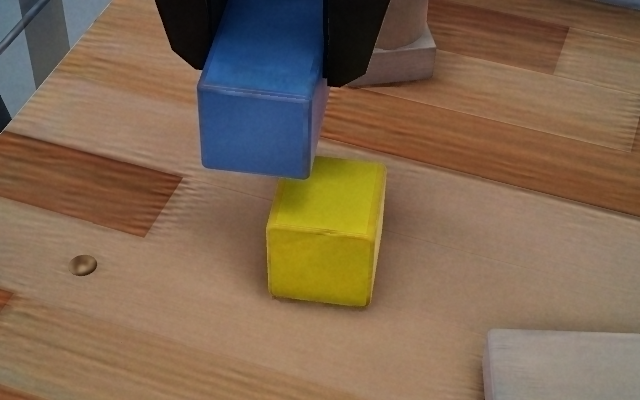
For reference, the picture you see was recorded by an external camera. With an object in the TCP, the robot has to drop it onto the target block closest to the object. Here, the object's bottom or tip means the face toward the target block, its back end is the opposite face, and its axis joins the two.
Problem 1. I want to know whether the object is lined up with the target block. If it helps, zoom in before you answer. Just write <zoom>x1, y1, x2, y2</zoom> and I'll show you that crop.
<zoom>140, 0, 490, 350</zoom>
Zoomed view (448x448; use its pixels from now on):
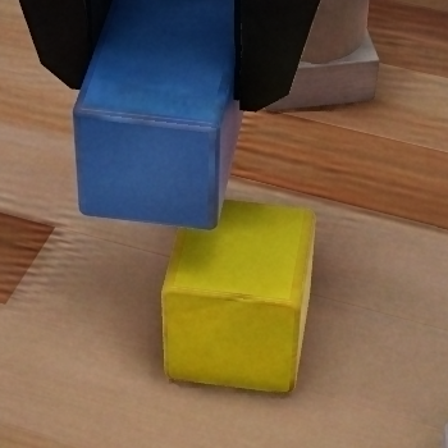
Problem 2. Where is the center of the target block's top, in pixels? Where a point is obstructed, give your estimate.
(240, 246)
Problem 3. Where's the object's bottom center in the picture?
(172, 133)
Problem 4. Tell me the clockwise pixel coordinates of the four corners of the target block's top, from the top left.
(186, 191), (316, 206), (299, 306), (160, 289)
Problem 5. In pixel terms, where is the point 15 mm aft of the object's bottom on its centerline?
(172, 79)
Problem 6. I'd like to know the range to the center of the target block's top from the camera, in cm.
32.1 cm
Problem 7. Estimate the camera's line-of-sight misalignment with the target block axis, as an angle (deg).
46°
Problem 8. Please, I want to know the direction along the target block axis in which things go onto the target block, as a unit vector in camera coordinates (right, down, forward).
[-0.01, 0.71, 0.71]
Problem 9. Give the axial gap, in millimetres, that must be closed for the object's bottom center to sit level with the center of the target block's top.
12.1 mm
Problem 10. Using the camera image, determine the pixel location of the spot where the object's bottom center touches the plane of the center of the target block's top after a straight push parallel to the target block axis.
(173, 174)
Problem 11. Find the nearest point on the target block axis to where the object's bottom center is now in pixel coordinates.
(241, 205)
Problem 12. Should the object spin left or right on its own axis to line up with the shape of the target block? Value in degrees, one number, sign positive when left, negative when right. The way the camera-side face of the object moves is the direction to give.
0
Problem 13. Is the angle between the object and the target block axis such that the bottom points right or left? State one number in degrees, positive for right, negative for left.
-1
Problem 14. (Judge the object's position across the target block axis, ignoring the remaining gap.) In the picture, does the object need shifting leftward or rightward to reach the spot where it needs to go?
It needs shifting rightward.
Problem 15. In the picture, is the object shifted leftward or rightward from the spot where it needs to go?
It's shifted leftward.
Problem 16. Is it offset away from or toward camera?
Away
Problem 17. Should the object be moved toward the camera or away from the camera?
toward the camera
